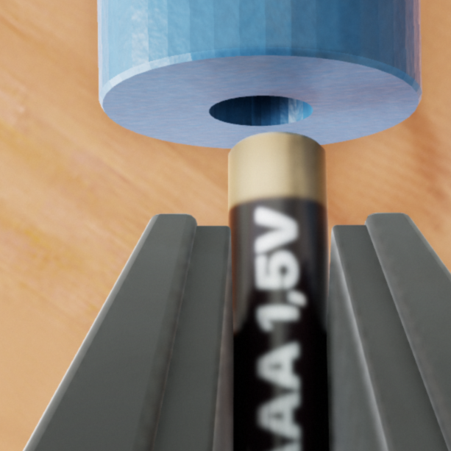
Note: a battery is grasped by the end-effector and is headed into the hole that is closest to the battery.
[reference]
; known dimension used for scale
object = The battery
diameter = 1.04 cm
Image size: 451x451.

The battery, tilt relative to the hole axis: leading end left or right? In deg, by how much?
0.4° right
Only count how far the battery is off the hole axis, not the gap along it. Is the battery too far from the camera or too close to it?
Too close to the camera, by 2.5 mm.
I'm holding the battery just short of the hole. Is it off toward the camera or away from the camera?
It's off toward the camera.
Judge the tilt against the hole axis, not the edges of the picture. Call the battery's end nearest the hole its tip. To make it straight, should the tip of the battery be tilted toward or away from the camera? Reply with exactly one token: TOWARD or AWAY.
TOWARD
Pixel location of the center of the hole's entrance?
[261, 111]
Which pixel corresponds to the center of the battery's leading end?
[277, 140]
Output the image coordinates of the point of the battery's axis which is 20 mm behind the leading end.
[279, 324]
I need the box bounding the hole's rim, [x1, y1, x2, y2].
[208, 95, 313, 125]
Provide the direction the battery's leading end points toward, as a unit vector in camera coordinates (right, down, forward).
[-0.01, -0.98, 0.20]
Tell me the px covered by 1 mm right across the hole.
9.1
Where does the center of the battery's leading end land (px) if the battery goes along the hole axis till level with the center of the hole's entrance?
[276, 104]
